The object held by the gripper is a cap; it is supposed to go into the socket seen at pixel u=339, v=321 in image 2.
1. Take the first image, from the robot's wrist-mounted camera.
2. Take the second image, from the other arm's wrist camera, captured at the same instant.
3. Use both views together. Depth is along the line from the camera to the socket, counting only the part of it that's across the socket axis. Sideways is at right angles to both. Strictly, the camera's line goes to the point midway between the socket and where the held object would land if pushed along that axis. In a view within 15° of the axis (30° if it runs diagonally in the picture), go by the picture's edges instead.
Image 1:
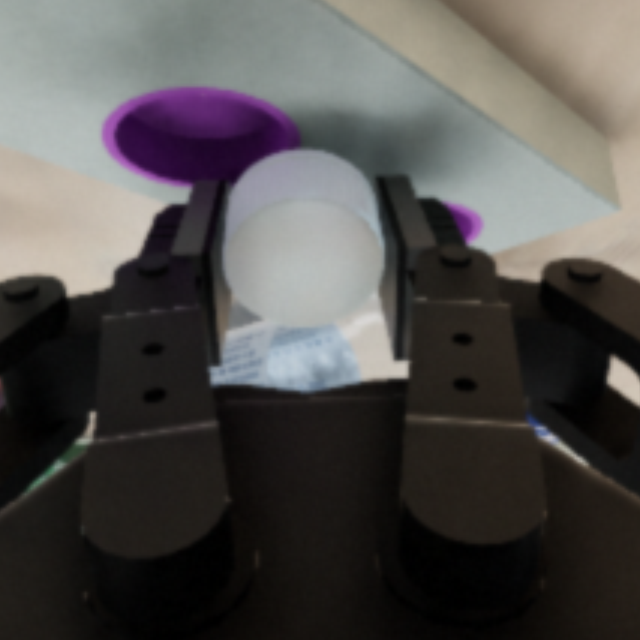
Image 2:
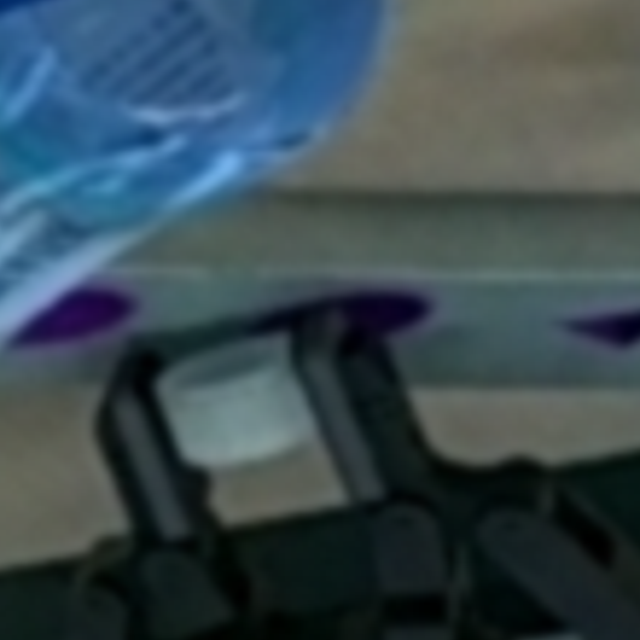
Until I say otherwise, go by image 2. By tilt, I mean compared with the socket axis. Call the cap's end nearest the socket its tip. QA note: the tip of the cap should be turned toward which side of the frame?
Right
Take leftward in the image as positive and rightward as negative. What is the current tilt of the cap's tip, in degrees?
8°
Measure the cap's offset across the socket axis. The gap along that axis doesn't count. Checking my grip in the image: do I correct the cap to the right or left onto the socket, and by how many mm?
Right, 21.4 mm
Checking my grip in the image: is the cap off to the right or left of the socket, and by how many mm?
Left, 21.4 mm
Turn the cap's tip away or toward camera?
away
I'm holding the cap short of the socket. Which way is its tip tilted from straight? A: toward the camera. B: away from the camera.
A
